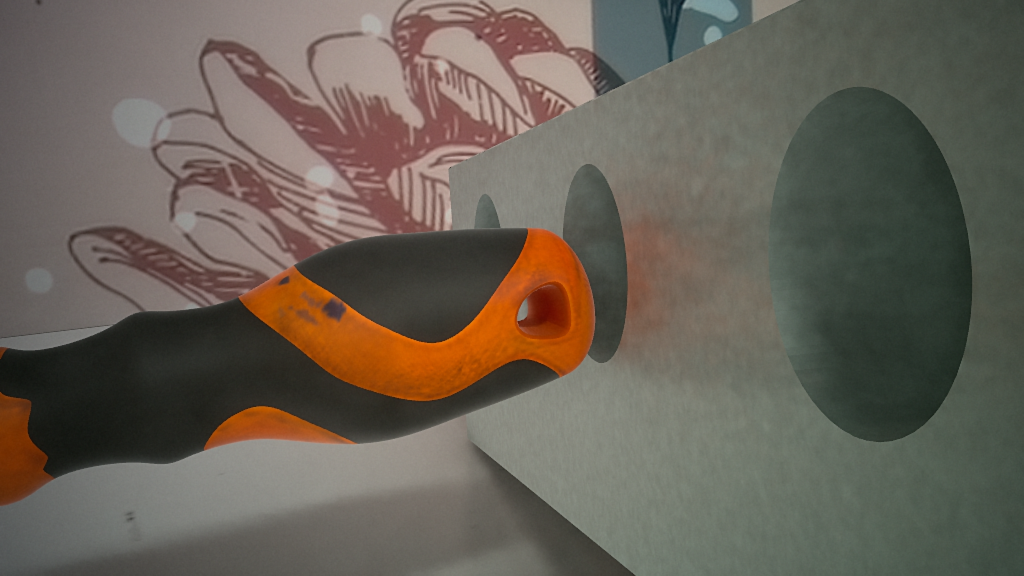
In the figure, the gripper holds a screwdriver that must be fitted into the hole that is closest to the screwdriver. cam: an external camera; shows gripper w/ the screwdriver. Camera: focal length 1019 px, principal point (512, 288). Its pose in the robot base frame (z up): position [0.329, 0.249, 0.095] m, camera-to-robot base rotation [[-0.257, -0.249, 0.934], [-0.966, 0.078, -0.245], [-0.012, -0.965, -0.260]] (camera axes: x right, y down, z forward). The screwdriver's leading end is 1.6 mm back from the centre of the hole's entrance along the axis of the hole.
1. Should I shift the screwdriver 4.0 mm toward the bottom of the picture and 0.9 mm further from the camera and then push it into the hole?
No. That move goes the wrong way. Swing the screwdriver's tail end 8° toward the top of the picture, pivoting on its leading end. Shift the screwdriver 4.0 mm toward the top of the picture and 0.9 mm further from the camera. Then slide it straight in.

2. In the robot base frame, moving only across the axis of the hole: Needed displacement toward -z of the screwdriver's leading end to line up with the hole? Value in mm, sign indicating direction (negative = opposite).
-3.7

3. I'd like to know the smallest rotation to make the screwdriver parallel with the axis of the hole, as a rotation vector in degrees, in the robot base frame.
[8, 0, -1]

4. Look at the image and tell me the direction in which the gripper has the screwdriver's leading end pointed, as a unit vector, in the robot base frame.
[0.02, -0.99, 0.14]

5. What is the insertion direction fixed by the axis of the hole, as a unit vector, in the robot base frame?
[0.00, -1.00, 0.00]

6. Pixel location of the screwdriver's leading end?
(585, 293)

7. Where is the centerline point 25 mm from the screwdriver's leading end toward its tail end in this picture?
(411, 333)

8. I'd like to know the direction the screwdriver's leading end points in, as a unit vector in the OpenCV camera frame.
[0.95, -0.21, 0.22]

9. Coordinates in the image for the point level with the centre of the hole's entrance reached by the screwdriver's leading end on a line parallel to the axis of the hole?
(596, 292)
